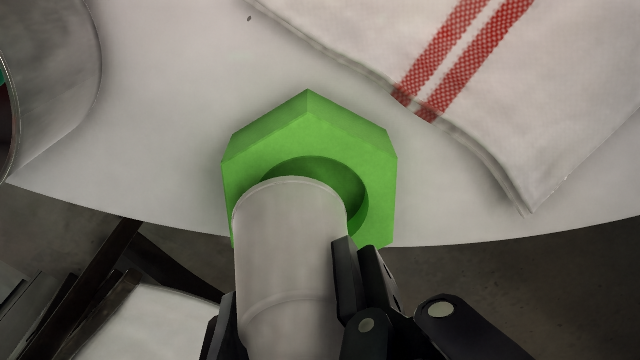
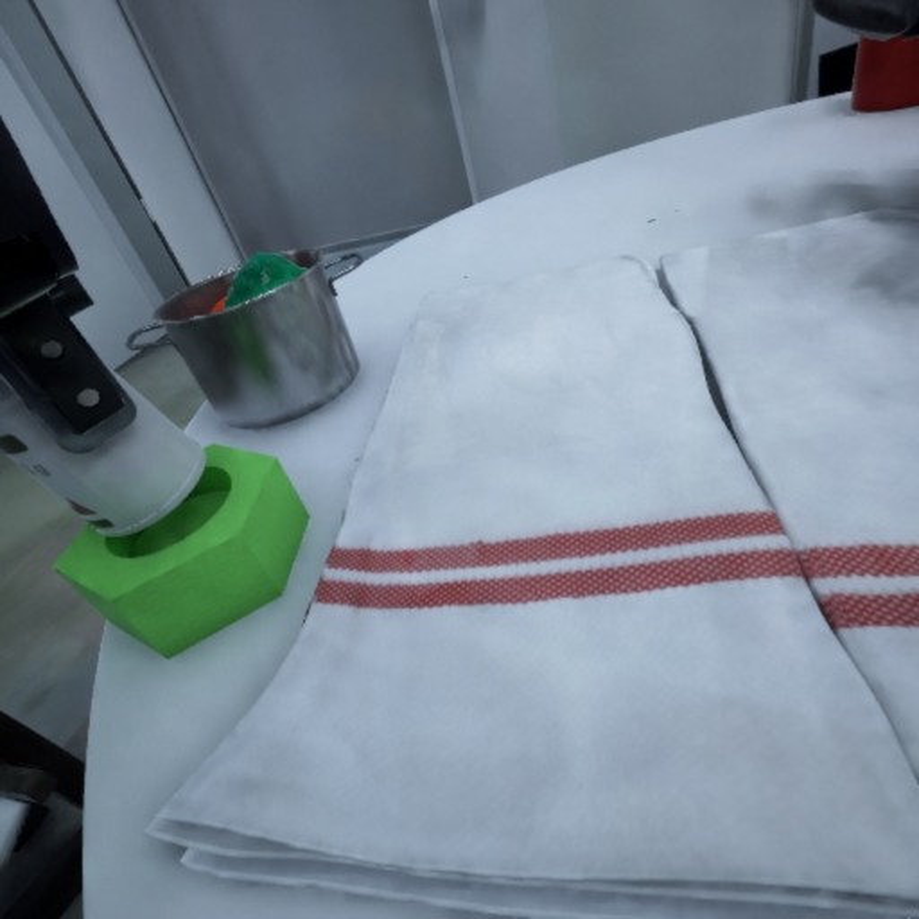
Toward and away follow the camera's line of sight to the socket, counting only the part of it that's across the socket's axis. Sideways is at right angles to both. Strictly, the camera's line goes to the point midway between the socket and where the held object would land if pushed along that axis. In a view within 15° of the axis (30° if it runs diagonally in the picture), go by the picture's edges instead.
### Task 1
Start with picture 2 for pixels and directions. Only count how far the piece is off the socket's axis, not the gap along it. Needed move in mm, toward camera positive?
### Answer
9.1 mm
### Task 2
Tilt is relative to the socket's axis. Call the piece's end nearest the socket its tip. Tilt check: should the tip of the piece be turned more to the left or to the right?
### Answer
left
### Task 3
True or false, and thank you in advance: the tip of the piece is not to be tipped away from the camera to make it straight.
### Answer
True
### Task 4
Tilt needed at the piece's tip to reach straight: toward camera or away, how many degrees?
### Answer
Toward, 2.5°
